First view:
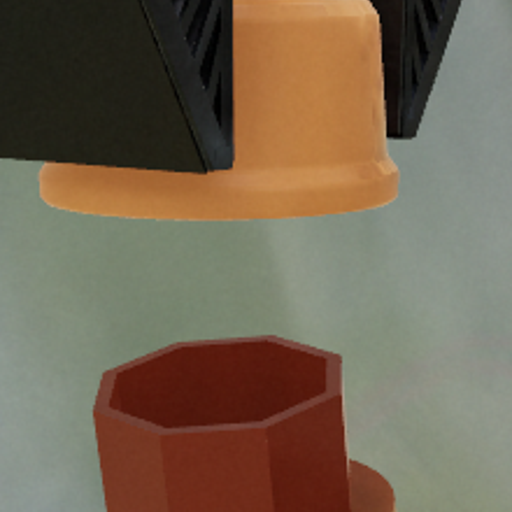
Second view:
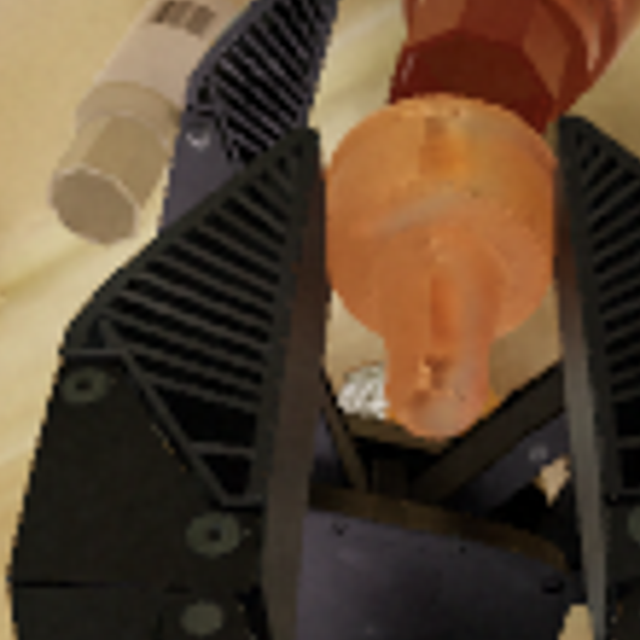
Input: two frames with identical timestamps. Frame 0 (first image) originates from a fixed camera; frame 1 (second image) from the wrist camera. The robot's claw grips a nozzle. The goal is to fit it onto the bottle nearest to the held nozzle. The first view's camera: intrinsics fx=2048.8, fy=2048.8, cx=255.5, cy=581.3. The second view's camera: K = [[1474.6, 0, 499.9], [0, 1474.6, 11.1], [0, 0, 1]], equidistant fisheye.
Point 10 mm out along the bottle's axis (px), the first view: (208, 282)
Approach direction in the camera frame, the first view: [0.09, 0.88, 0.46]
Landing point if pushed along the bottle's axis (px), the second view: (468, 113)
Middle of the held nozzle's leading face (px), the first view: (219, 198)
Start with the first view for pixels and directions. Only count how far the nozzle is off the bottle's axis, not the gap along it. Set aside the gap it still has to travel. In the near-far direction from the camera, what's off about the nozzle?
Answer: It's too near the camera.
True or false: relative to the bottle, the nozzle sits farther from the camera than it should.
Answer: False
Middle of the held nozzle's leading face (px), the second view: (442, 191)
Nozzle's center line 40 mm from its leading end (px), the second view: (438, 405)
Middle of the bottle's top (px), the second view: (469, 100)
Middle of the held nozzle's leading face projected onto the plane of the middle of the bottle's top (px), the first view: (238, 386)
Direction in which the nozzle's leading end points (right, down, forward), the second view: [-0.02, -0.51, 0.86]
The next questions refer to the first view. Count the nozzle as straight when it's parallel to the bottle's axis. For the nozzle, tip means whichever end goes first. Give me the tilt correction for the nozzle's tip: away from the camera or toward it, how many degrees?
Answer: Away from the camera, 10°
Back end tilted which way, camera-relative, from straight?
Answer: Away from the camera.
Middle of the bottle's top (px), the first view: (218, 382)
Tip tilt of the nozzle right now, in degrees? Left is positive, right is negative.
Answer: +5°
